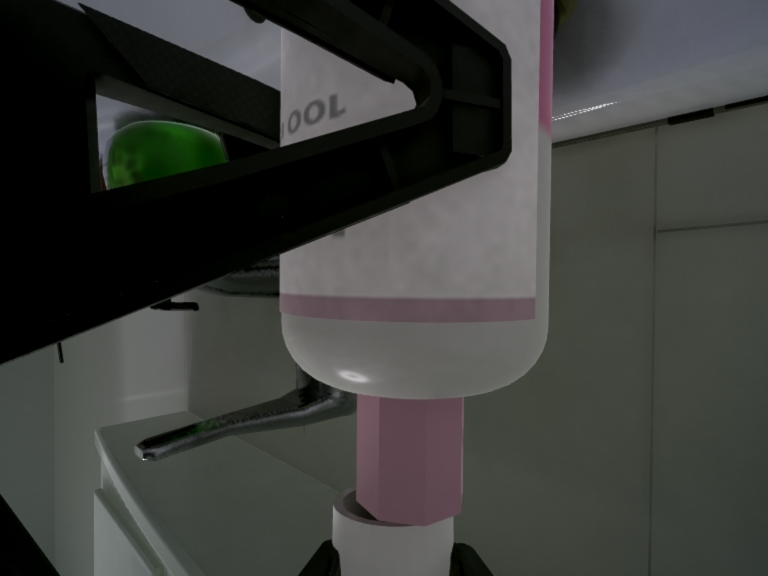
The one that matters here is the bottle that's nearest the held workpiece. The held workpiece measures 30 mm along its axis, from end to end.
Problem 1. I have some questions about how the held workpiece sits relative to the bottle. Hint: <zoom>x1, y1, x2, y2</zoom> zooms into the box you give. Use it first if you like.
<zoom>290, 346, 520, 576</zoom>
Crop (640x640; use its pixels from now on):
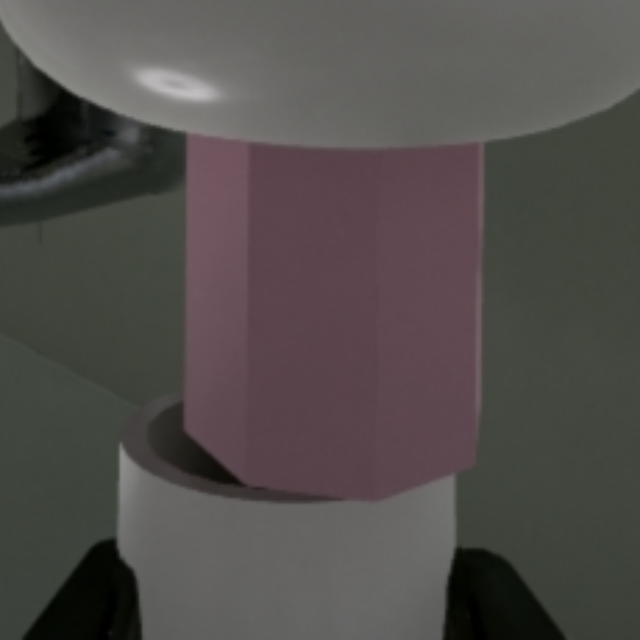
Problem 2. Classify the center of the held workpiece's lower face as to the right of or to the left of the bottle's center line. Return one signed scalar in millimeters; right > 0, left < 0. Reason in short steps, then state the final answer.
Leading end at (286, 431), bottle at (336, 420)
Gap along the axis ≈ 6.7 mm
Pushed straight on, it lands at (287, 339)
Its miss has a component of 49.3 px left
Scale that way ≈ 15.1 px/mm
Offset = 49.3 / 15.1 = 3.3 mm
Final answer: -3.3
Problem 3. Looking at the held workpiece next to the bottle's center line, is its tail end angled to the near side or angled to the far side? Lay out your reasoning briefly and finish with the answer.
Leading end at (286, 431)
10 mm back along its center line: (285, 580)
If it were straight, that would be at (285, 571)
The difference has a component of 10.7 px to the near side
At about 8.68 px/mm, that's 10.7 / 8.68 = 1.2 mm
Its tail end leans asin(1.2 / 10) = 7° that way, so its leading end points to the far side
Final answer: Near side
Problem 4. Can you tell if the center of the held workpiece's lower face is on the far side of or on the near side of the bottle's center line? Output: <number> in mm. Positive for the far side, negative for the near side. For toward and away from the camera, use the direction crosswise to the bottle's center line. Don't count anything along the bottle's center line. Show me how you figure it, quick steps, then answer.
Leading end at (286, 431), bottle at (336, 420)
Gap along the axis ≈ 6.7 mm
Pushed straight on, it lands at (287, 339)
Its miss has a component of 79.7 px to the far side
Scale that way ≈ 6.82 px/mm
Offset = 79.7 / 6.82 = 11.7 mm
Final answer: +11.7
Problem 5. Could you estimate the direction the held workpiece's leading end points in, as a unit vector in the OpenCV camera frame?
[0.01, -0.99, 0.11]
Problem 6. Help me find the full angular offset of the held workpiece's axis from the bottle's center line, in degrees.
7 deg
